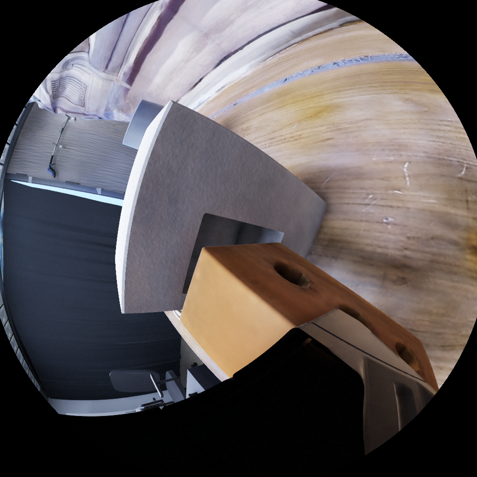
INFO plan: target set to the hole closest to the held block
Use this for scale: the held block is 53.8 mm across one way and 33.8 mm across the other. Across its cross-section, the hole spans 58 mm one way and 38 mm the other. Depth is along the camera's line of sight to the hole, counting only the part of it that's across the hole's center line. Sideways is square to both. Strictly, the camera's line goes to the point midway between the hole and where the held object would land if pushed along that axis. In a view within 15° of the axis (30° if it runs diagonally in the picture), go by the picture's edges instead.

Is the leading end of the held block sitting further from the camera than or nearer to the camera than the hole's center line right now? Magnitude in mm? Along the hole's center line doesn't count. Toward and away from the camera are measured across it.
7.0 mm nearer

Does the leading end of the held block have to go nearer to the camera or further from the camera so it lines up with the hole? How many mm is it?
7.0 mm further
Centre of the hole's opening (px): (241, 259)
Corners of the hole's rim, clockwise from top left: (204, 212), (284, 232), (262, 285), (181, 294)

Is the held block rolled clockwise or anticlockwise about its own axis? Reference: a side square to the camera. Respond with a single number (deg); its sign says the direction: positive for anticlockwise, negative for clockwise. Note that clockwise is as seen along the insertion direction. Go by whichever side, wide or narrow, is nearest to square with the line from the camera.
33

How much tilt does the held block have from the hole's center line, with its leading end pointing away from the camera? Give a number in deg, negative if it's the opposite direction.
-13

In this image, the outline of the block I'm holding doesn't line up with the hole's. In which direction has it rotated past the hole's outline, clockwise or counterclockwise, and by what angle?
Counterclockwise, 3°.
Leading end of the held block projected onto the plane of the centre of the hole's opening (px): (224, 265)
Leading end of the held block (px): (235, 275)
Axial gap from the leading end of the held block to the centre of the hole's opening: 9.2 mm
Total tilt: 13 degrees
